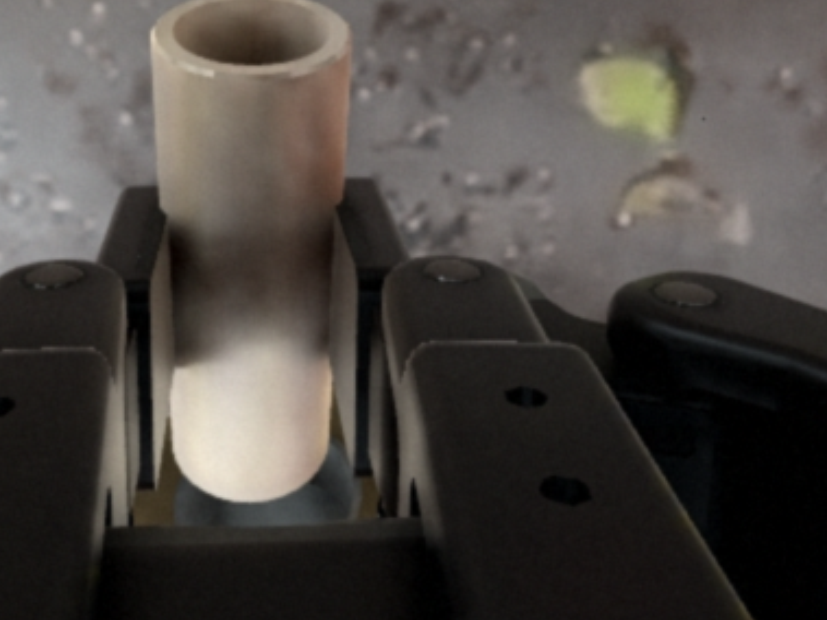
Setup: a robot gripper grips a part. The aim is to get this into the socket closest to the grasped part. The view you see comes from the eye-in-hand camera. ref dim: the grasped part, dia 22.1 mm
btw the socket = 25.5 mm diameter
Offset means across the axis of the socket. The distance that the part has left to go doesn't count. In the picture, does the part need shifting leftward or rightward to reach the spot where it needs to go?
It needs shifting rightward.
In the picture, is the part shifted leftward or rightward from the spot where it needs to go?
It's shifted leftward.
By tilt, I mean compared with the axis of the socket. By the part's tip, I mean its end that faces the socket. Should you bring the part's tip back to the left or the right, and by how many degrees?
The right, 8°
